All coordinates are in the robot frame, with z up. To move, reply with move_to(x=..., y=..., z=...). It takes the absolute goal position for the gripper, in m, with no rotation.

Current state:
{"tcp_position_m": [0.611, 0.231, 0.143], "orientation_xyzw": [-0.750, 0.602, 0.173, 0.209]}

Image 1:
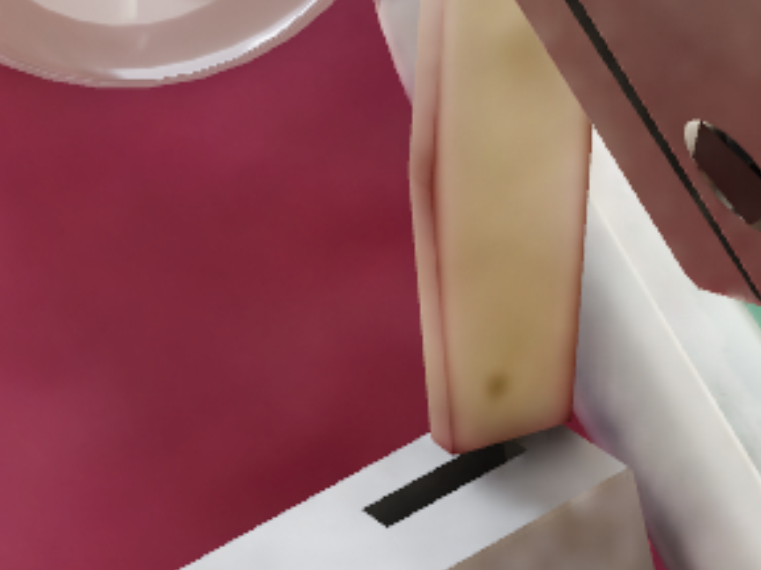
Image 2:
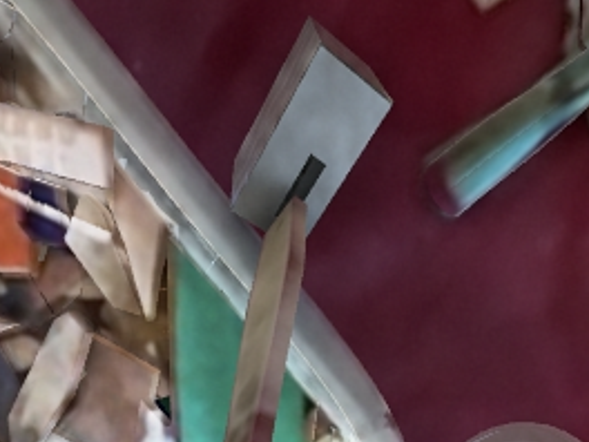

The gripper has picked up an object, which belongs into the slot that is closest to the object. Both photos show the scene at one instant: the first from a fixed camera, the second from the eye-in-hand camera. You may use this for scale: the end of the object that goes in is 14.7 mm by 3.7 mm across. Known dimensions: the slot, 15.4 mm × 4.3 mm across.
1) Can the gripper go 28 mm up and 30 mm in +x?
move_to(x=0.641, y=0.231, z=0.171)

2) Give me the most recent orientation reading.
[-0.750, 0.602, 0.173, 0.209]
